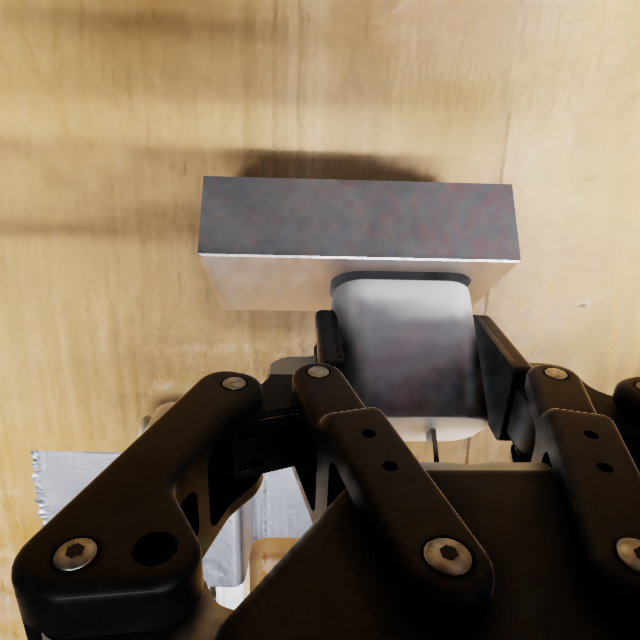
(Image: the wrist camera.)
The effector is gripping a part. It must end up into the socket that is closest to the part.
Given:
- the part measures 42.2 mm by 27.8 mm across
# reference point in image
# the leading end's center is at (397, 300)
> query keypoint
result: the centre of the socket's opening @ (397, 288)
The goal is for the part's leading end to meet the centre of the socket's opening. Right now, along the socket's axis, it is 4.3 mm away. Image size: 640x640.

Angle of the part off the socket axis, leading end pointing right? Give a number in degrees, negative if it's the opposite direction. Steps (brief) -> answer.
Leading end at (397, 300)
30 mm back along its center line: (405, 390)
If it were straight, that would be at (401, 394)
The difference has a component of 3.6 px right
At about 3.39 px/mm, that's 3.6 / 3.39 = 1.1 mm
Its back end leans asin(1.1 / 30) = 2° that way, so its leading end points left
Final answer: -2
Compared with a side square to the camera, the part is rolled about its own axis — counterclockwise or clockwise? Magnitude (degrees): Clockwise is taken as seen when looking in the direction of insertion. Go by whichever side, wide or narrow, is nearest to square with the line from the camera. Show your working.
Across its leading end, its midline runs from (332, 299) to (463, 302)
Square to the camera, that would run from (332, 306) to (465, 295)
So it's rolled about 13° clockwise
Final answer: clockwise, 13 deg
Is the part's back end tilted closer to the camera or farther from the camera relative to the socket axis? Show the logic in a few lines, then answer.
If it were straight, the part would be seen about 71° from end-on
It's seen about 62° from end-on
Its back end leans 71 - 62 = 9° closer to the camera, so its leading end points farther from the camera
Final answer: closer
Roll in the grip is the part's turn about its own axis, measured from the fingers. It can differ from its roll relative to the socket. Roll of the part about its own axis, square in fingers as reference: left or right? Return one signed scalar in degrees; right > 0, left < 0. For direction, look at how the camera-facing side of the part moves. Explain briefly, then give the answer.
Across its leading end, its midline runs from (332, 299) to (463, 302)
Square in the fingers, that would run from (332, 299) to (463, 302)
So it's rolled about 0°
Final answer: 0
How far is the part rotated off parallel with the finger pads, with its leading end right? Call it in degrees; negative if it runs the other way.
0
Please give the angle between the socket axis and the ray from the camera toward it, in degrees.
70 deg
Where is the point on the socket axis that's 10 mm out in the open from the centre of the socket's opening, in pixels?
(398, 318)
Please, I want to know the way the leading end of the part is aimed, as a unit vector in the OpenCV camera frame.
[-0.01, -0.90, 0.44]
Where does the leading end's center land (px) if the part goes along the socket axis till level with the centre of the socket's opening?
(397, 288)
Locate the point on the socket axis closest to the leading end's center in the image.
(398, 301)
